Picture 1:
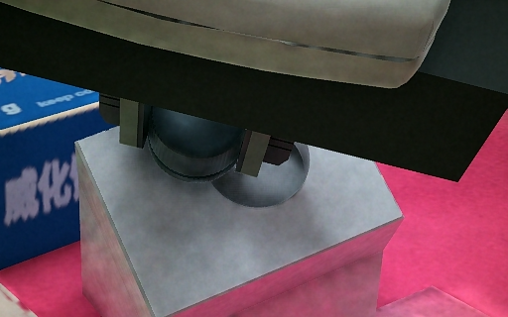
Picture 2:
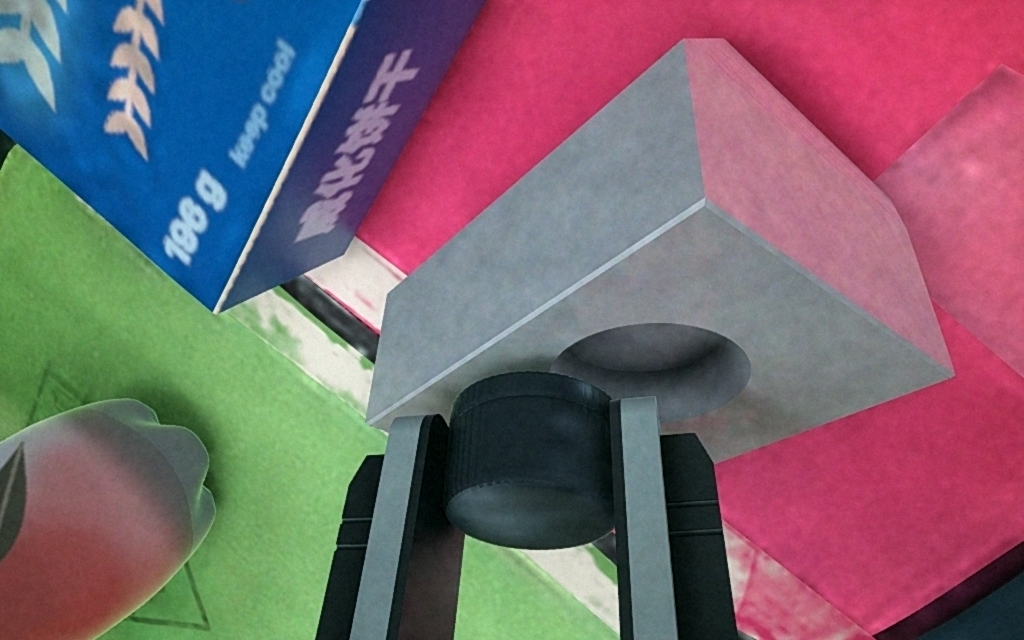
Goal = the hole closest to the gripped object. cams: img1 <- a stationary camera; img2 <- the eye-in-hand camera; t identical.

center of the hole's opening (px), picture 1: (256, 157)
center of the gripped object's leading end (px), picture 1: (195, 140)
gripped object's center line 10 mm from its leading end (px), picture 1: (198, 125)
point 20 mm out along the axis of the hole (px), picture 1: (264, 129)
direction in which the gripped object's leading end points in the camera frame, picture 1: [-0.12, 0.43, 0.89]
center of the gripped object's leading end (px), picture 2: (536, 415)
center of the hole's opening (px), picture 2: (648, 379)
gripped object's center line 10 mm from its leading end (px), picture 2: (534, 470)
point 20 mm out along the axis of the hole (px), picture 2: (656, 497)
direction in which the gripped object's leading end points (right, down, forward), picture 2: [0.05, -0.79, 0.61]
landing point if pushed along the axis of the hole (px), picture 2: (537, 392)
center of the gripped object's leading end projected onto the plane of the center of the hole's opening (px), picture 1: (194, 146)

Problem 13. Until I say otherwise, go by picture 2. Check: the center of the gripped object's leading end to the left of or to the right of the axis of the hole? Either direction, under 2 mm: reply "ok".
left

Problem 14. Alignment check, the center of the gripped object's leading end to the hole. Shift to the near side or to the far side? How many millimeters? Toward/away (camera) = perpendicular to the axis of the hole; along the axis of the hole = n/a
near side, 4.1 mm

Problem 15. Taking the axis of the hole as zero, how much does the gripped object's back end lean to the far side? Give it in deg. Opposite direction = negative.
-3

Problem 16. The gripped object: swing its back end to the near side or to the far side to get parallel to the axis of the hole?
far side
